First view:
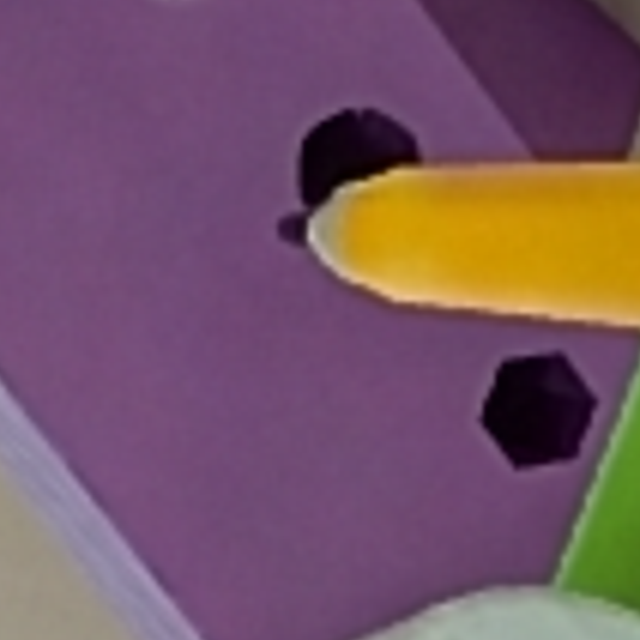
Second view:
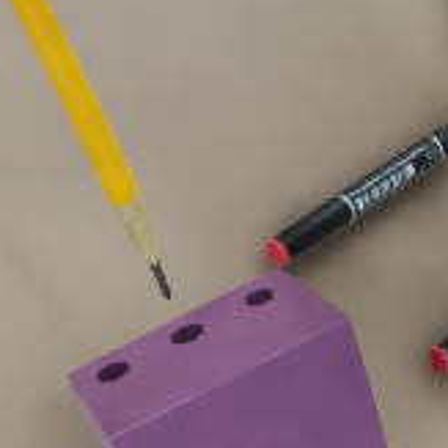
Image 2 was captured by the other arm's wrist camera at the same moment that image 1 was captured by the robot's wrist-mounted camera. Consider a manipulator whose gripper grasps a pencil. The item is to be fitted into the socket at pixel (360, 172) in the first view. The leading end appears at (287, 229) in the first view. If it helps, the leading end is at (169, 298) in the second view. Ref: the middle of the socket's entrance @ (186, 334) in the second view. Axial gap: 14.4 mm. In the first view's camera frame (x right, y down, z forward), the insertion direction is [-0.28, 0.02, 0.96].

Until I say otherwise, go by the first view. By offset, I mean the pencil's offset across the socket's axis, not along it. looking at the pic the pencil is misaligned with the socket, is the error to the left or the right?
to the left
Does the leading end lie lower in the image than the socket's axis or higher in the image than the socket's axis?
lower
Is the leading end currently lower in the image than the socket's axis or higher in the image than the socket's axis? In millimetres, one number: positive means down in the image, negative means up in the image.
3.6
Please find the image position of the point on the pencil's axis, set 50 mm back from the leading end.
(536, 240)
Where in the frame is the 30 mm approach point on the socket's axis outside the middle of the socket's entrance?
(483, 170)
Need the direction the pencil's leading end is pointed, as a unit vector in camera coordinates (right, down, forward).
[-0.30, 0.02, 0.95]
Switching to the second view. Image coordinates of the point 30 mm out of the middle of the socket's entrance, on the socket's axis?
(139, 225)
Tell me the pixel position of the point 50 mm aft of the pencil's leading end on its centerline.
(79, 99)
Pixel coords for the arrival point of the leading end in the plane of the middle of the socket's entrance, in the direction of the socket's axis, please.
(191, 351)
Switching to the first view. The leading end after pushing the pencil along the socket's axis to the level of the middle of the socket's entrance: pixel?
(238, 226)
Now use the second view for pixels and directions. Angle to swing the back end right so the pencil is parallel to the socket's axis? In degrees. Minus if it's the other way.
-0.6
